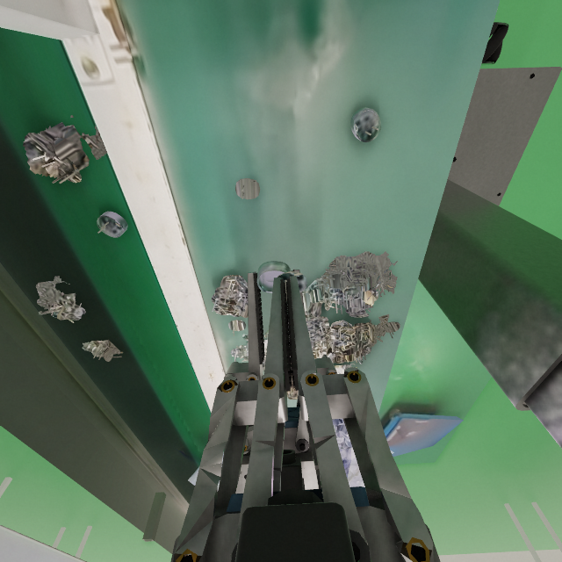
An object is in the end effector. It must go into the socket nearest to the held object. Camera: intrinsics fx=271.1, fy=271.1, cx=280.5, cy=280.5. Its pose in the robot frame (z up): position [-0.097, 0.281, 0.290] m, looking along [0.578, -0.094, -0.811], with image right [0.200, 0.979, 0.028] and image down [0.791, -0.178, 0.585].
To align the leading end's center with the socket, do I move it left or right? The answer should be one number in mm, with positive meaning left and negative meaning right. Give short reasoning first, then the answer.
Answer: Leading end at (291, 282), socket at (274, 281)
Gap along the axis ≈ 6.9 mm
Pushed straight in, it lands at (290, 277)
Its miss has a component of 16.4 px right
Scale that way ≈ 1.29 px/mm
Offset = 16.4 / 1.29 = 12.7 mm
So: 12.7

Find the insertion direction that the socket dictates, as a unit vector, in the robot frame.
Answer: [0.00, 0.00, -1.00]

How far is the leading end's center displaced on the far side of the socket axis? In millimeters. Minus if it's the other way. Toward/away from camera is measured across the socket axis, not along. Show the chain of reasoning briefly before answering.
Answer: Leading end at (291, 282), socket at (274, 281)
Gap along the axis ≈ 6.9 mm
Pushed straight in, it lands at (290, 277)
Its miss has a component of 3.2 px towards the camera
Scale that way ≈ 1.05 px/mm
Offset = 3.2 / 1.05 = 3.0 mm
So: -3.0

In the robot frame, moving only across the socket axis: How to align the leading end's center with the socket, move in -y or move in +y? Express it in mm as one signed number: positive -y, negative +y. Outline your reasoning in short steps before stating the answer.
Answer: Move right ≈ -12.7 mm, along [0.15, 0.99, 0.00]
Move away from the camera ≈ 3.0 mm, along [0.99, -0.15, 0.00]
y: -12.7 × 0.99 + 3.0 × -0.15 = -13.0 mm
So: 13.0
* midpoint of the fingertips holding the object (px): (286, 291)
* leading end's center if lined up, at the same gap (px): (274, 287)
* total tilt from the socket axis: 1°
